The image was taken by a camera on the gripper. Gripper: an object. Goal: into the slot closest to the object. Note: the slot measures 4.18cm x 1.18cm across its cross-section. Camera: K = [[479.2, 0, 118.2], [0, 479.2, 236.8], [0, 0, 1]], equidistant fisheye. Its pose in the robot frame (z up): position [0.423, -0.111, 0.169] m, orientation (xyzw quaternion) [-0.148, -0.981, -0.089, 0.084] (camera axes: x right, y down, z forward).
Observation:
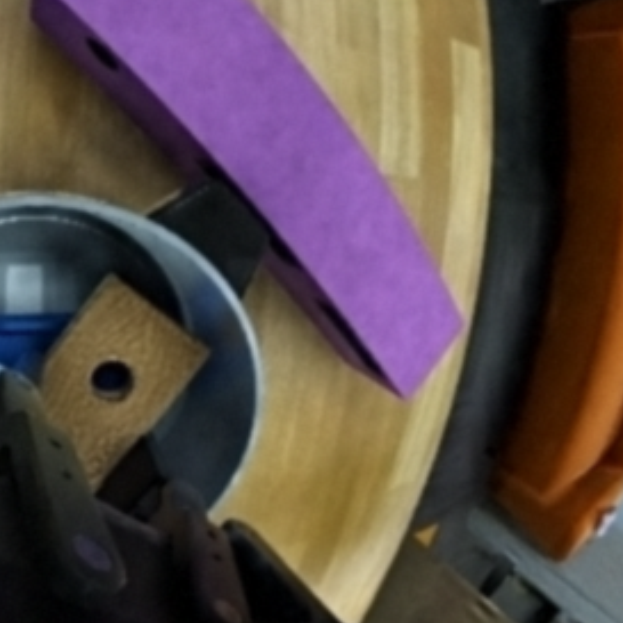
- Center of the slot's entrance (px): (250, 215)
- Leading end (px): (161, 311)
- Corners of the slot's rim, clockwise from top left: (201, 167), (216, 167), (297, 263), (279, 256)
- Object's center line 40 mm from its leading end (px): (84, 408)
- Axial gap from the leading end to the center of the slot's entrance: 40.9 mm
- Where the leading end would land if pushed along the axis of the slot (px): (249, 218)
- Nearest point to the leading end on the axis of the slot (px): (161, 310)
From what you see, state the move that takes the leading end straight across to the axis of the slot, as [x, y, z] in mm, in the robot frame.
[0.9, -1.7, 3.8]
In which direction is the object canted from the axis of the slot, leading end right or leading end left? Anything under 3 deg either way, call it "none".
Left
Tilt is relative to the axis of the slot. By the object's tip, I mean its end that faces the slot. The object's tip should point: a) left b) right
b
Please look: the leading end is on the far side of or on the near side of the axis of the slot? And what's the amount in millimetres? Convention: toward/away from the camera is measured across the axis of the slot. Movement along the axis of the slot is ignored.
Hard to tell from this view: somewhere between 2.0 mm to the near side and 10.0 mm to the far side. A closer look or another angle would help.
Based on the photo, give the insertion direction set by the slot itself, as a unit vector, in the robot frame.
[-0.88, -0.48, 0.00]
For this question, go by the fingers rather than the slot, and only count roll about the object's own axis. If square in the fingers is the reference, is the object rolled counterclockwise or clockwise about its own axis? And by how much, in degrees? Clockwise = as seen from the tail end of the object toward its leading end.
Counterclockwise, 1 deg
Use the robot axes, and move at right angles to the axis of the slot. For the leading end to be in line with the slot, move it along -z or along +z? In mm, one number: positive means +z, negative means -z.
3.8
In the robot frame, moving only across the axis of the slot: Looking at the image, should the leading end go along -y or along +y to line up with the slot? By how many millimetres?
-y, 1.7 mm
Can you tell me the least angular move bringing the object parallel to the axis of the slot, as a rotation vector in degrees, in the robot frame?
[-2, 3, -6]
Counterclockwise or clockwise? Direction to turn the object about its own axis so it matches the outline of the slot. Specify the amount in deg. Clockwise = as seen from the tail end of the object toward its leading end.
Clockwise, 10 deg
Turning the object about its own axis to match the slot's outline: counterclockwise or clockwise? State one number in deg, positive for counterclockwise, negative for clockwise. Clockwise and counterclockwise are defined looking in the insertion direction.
-10
